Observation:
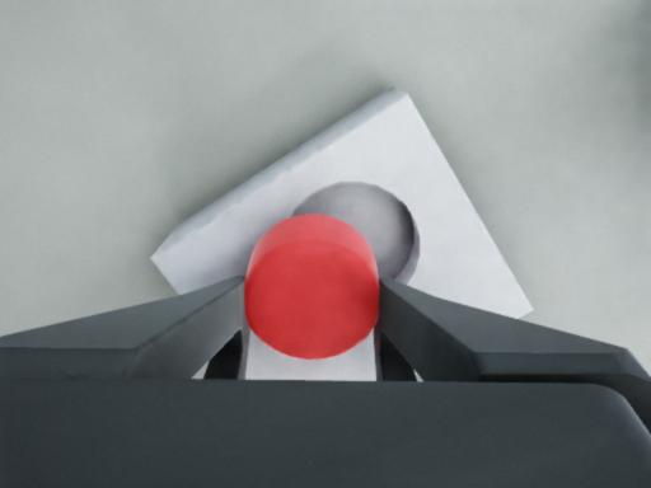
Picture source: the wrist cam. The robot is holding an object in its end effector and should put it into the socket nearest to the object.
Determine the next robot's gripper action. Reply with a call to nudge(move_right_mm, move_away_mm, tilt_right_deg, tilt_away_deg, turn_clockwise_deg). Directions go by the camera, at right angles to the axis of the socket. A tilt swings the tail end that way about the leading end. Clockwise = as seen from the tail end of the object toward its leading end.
nudge(9.5, -4.0, 1, -6, 0)
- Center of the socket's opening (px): (351, 249)
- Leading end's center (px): (312, 273)
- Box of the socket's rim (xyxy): [281, 181, 419, 312]
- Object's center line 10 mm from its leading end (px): (312, 293)
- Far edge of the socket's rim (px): (354, 312)
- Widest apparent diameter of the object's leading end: 128 px
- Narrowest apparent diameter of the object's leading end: 114 px
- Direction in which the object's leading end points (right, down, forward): [0.00, -0.40, 0.91]
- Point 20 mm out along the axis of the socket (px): (355, 278)
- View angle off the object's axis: 27 deg
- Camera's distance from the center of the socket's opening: 14.7 cm
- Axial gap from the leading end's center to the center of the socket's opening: 4.5 mm
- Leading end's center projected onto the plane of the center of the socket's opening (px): (313, 266)
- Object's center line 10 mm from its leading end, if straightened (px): (312, 289)
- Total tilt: 6 deg
